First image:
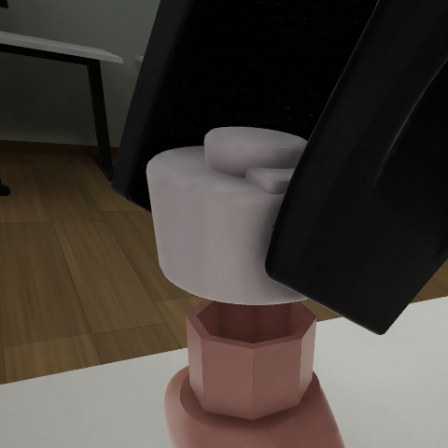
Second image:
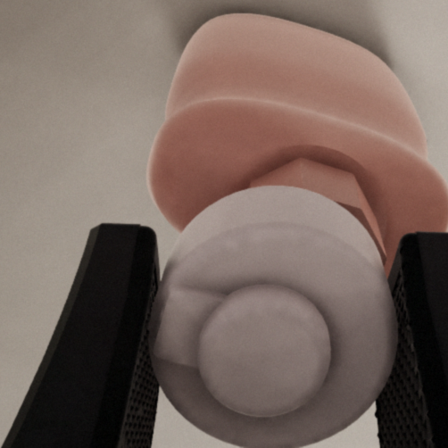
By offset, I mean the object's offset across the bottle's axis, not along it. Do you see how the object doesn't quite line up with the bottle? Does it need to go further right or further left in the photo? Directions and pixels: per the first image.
It needs to go further left.
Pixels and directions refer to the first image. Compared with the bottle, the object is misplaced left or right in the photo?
Right
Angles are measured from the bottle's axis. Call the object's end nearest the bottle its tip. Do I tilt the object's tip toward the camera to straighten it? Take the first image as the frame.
Yes.
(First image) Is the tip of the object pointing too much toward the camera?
No
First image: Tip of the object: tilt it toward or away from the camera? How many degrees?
Toward, 2°
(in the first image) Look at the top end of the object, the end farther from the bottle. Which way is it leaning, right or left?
Left
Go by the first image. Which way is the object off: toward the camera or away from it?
Toward the camera, 4.9 mm.
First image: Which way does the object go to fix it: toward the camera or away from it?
Away from the camera, 4.9 mm.
